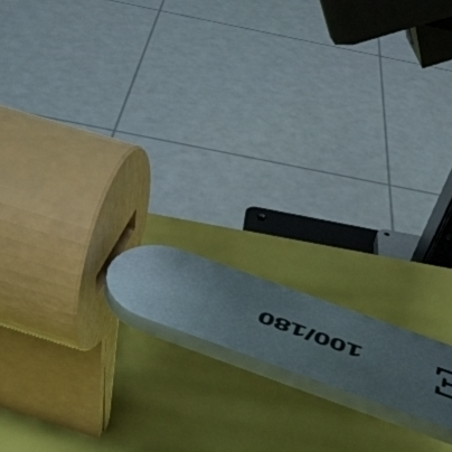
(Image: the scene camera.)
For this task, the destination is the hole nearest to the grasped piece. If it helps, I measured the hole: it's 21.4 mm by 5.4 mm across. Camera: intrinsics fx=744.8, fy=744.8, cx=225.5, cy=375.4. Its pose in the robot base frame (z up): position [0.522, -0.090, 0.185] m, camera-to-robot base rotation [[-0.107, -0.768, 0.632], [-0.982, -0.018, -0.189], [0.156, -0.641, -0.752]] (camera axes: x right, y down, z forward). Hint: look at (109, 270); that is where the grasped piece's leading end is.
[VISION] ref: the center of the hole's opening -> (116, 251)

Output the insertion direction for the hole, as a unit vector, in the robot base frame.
[0.36, 0.93, 0.00]
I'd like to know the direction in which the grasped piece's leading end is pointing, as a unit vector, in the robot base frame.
[0.41, 0.91, 0.02]
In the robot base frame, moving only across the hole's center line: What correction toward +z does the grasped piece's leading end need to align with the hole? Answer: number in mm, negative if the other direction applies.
-5
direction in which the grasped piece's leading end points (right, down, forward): [-0.94, -0.34, 0.07]
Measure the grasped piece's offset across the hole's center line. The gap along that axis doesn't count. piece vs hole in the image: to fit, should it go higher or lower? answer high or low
high
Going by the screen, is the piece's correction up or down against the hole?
The correction is up on the screen.
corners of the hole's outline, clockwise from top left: (136, 208), (134, 229), (95, 298), (95, 276)
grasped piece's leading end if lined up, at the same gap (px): (128, 255)
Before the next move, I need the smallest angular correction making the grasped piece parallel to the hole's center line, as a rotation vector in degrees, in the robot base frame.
[-1, 0, 3]
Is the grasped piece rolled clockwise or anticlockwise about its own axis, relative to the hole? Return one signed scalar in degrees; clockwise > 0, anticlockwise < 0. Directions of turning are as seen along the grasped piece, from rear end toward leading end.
0.5
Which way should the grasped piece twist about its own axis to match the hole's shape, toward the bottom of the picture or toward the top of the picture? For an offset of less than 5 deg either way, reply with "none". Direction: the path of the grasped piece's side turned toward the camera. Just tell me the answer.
none
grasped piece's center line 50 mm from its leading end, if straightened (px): (387, 354)
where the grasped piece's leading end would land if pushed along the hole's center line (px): (96, 266)
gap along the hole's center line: 2 mm
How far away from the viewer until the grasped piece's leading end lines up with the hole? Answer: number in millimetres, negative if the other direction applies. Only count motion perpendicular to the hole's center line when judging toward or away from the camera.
11
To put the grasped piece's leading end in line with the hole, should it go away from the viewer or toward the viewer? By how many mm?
away, 11 mm
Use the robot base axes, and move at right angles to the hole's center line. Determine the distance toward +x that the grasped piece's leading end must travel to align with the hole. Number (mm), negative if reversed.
10
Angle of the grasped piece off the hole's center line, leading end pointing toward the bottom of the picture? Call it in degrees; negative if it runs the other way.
-2.8
